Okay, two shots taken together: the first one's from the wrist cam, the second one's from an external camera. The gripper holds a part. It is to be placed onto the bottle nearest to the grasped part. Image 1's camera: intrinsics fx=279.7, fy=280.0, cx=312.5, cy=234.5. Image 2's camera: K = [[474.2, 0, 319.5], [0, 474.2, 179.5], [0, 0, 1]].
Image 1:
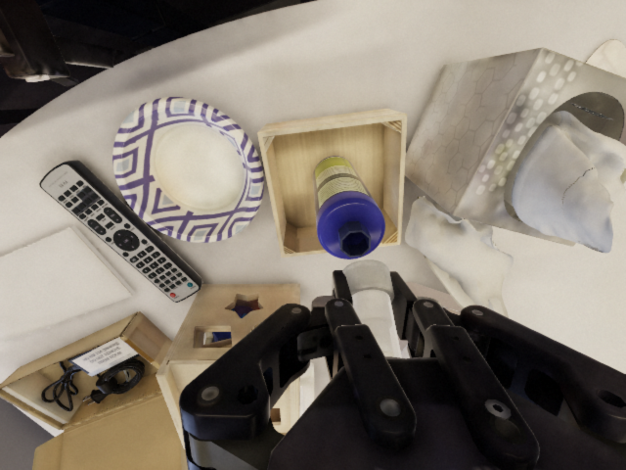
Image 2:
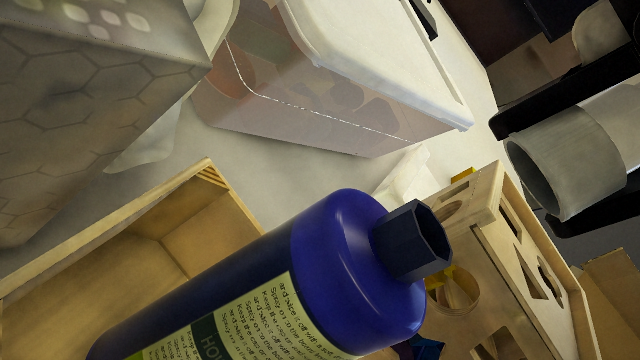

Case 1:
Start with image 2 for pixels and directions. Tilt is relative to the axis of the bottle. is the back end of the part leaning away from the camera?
yes
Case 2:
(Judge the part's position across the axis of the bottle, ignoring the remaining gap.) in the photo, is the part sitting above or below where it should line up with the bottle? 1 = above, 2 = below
1
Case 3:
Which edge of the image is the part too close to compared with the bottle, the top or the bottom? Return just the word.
top
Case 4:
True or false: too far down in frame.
False
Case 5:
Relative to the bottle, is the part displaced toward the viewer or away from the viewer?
Away from the viewer
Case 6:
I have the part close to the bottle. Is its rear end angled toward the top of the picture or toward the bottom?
Top
